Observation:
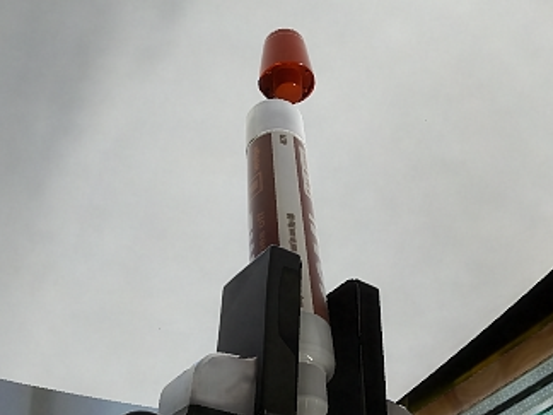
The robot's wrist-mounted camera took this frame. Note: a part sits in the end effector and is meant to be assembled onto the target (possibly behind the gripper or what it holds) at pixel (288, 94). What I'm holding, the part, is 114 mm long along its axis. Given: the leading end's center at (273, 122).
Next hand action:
Swing the part's back end 6.3° farther from the camera, pivoting on its leading end. Shift the part 5 mm right. Then guide it straight on.
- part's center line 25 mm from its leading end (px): (277, 173)
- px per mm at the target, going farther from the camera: 2.4
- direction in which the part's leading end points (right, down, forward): [-0.09, -0.65, 0.75]
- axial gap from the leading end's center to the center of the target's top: 13 mm
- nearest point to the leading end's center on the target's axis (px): (290, 120)
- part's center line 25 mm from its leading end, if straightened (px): (277, 180)
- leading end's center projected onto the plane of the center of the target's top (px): (272, 96)
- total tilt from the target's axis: 6.4°
